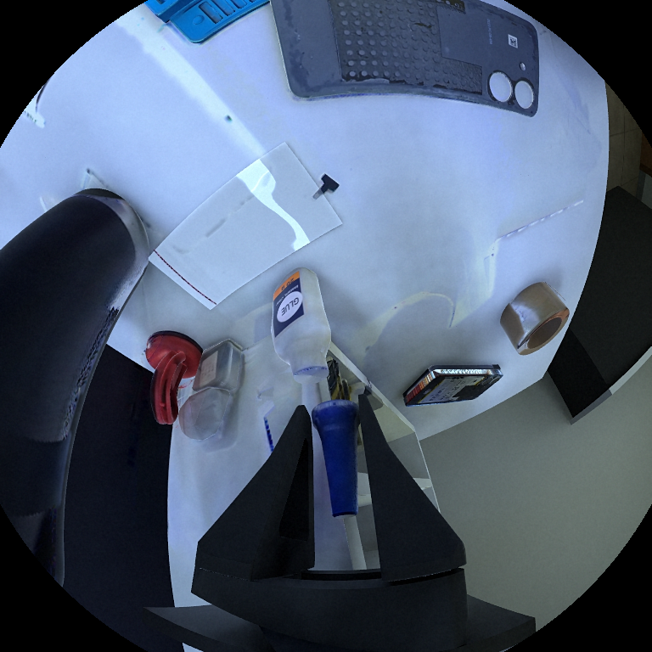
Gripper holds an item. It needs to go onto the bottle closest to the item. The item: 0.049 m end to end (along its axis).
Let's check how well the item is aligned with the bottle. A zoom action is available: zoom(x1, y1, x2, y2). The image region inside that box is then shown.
zoom(260, 300, 520, 560)
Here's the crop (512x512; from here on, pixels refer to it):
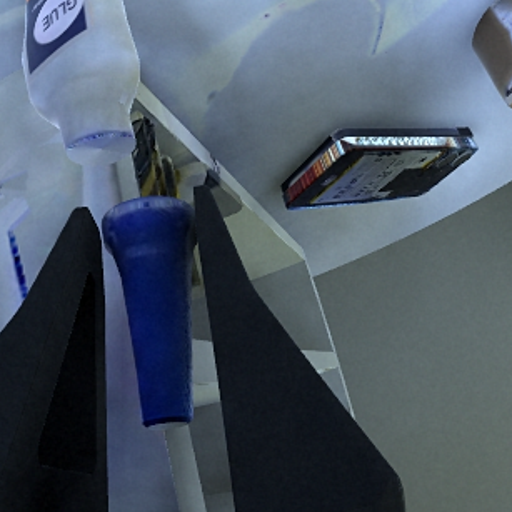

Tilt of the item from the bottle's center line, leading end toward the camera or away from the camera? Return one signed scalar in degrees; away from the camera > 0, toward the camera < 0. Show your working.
If it were straight, the item would be seen about 67° from end-on
It's seen about 57° from end-on
Its tail end leans 67 - 57 = 10° toward the camera, so its leading end points away from the camera
Answer: 10

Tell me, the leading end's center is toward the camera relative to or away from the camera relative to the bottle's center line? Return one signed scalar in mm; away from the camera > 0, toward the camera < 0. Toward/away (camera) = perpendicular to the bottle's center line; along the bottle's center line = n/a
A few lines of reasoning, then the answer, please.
Leading end at (149, 220), bottle at (101, 149)
Gap along the axis ≈ 20.2 mm
Pushed straight on, it lands at (135, 150)
Its miss has a component of 6.5 px away from the camera
Scale that way ≈ 2.04 px/mm
Offset = 6.5 / 2.04 = 3.2 mm
Answer: 3.2

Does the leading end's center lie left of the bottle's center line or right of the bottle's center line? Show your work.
Leading end at (149, 220), bottle at (101, 149)
Gap along the axis ≈ 20.2 mm
Pushed straight on, it lands at (135, 150)
Its miss has a component of 33.7 px right
Scale that way ≈ 3.93 px/mm
Offset = 33.7 / 3.93 = 8.6 mm
Answer: right

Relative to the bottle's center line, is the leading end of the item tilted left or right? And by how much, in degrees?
right, 4°
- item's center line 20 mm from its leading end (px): (157, 296)
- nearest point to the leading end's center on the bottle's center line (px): (112, 221)
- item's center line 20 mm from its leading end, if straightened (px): (165, 300)
